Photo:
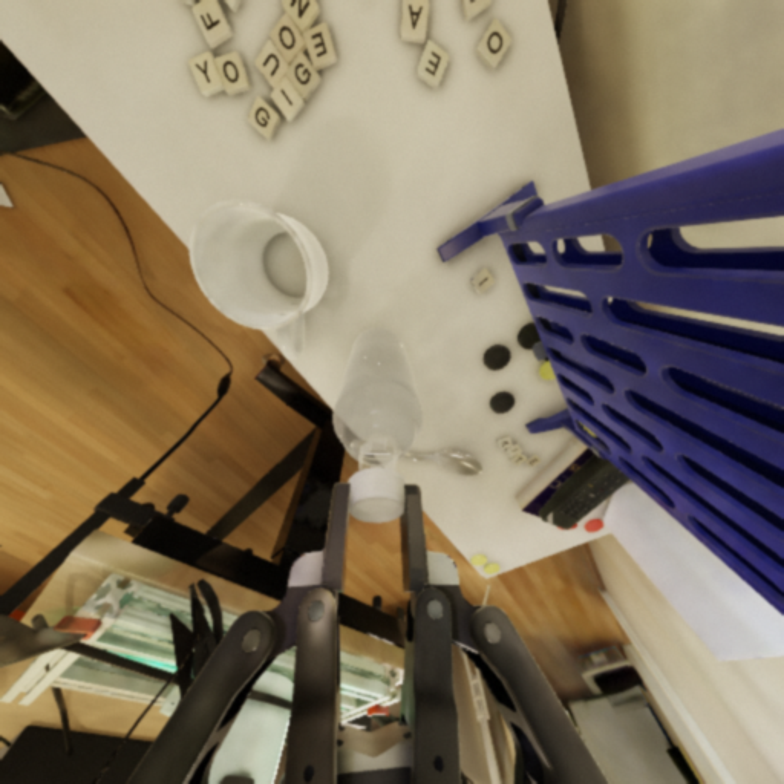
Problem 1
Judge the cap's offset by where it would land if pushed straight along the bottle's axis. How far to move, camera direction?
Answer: 4.4 mm away from the camera.
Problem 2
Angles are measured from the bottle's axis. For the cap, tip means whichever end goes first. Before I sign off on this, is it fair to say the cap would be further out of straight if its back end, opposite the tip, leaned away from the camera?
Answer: Yes
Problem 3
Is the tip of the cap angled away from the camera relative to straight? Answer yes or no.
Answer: no
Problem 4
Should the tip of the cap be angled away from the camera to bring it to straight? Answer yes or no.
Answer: yes
